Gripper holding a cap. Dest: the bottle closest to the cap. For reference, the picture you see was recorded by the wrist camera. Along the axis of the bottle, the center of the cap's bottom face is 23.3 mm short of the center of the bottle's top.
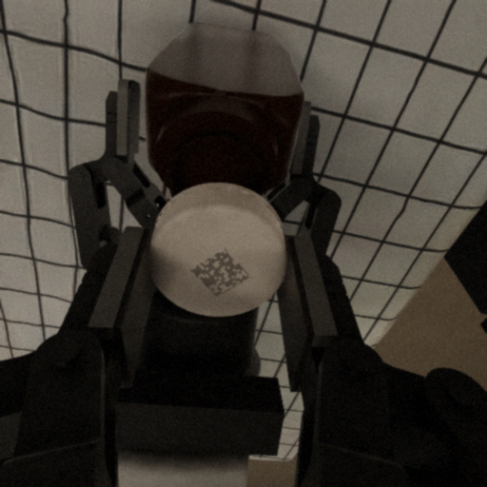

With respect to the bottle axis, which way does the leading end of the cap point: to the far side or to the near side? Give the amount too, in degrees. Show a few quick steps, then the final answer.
If it were straight, the cap would be seen about 37° from end-on
It's seen about 33° from end-on
Its tail end leans 37 - 33 = 4° to the near side, so its leading end points to the far side
=> far side, 4°
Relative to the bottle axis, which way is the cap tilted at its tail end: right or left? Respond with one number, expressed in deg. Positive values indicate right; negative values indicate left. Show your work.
Leading end at [219, 241]
10 mm back along its center line: [218, 261]
If it were straight, that would be at [217, 263]
The difference has a component of 0.4 px right
At about 3.61 px/mm, that's 0.4 / 3.61 = 0.1 mm
Its tail end leans asin(0.1 / 10) = 1° that way, so its leading end points left
=> 1
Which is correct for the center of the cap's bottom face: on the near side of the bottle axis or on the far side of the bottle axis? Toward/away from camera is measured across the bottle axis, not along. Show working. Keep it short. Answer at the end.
Leading end at [219, 241], bottle at [216, 182]
Gap along the axis ≈ 23.3 mm
Pushed straight on, it lands at [222, 201]
Its miss has a component of 17.8 px to the far side
Scale that way ≈ 2.56 px/mm
Offset = 17.8 / 2.56 = 7.0 mm
=> far side
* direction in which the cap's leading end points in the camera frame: [-0.02, -0.55, 0.83]
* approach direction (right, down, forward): [0.00, -0.61, 0.79]
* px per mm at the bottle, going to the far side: 2.6
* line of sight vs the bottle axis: 29°
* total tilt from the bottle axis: 4°
